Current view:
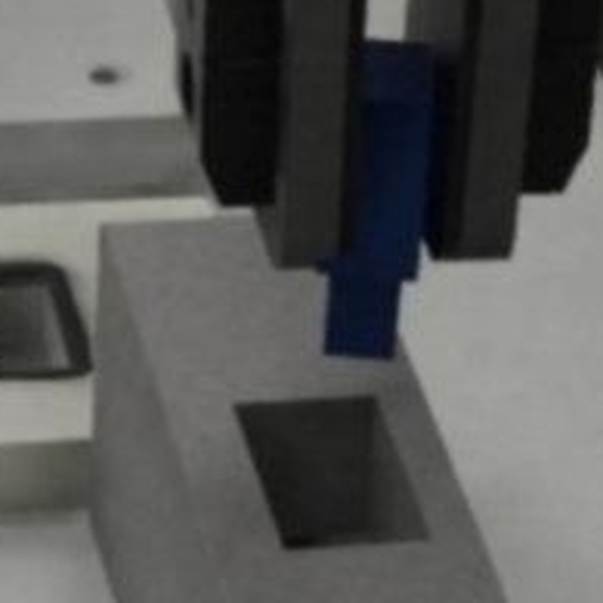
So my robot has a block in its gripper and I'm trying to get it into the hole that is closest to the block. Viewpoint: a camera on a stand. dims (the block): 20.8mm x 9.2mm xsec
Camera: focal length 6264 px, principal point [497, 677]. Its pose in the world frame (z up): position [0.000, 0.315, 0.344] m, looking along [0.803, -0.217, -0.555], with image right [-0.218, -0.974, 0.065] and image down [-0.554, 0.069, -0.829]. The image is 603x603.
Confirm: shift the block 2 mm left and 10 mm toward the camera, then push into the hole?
No. Tilt the block's upper end 6° away from the camera, pivoting on its leading end. Twist it 13° counterclockwise, as seen from its upper end. Then make that move, and slide it straight in.

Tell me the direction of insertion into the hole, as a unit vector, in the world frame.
[0.00, 0.00, -1.00]

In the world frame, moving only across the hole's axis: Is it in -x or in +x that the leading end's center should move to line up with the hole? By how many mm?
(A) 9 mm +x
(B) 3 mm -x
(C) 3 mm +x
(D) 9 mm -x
D

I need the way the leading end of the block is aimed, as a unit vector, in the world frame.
[0.11, 0.01, -0.99]

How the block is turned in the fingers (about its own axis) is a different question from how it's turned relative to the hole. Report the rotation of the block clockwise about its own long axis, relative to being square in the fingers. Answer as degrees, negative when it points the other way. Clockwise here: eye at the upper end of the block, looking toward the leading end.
12

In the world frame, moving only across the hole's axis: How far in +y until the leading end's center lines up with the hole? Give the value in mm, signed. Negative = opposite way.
4
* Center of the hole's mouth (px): [330, 471]
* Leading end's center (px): [361, 299]
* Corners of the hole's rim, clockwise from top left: [232, 403], [375, 395], [432, 540], [284, 550]
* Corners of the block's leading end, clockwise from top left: [330, 237], [400, 243], [393, 362], [322, 355]
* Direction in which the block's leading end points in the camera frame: [-0.10, 0.76, 0.64]
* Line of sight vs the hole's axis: 58°
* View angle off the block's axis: 54°
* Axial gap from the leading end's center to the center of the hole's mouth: 12 mm
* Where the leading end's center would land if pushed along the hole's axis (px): [354, 414]
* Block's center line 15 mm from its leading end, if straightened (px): [370, 155]
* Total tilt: 6°
